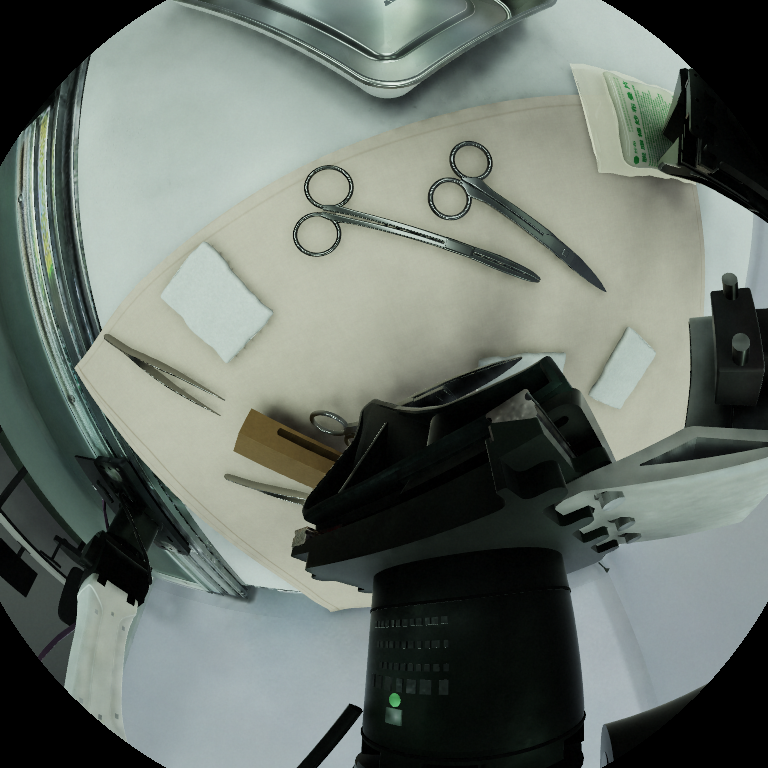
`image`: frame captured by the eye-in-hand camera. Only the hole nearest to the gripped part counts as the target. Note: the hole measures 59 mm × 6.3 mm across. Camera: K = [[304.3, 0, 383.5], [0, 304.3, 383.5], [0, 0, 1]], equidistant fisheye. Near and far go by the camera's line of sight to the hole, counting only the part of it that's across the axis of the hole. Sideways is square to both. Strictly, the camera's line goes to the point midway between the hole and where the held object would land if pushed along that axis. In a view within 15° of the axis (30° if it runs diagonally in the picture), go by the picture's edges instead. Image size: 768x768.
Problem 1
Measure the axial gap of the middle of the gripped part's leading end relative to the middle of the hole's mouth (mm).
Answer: 5.7 mm
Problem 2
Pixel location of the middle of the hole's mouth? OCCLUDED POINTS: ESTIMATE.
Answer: (316, 449)
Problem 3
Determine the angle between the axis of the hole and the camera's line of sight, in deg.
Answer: 28.4 deg
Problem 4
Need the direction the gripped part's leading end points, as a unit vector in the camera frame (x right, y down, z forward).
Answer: [-0.64, 0.35, 0.68]
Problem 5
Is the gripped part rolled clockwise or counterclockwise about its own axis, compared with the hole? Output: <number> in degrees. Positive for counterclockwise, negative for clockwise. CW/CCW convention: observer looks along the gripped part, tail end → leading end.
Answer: -0.5
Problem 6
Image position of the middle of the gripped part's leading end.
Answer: (336, 438)
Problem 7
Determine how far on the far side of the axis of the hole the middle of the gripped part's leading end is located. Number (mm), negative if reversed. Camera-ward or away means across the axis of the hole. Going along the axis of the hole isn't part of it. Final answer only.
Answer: 14.3
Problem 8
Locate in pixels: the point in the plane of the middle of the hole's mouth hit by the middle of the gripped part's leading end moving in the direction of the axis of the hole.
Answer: (332, 441)
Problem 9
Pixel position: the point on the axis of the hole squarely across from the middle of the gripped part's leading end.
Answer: (319, 446)
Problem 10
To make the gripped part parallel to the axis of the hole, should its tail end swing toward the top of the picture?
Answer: yes
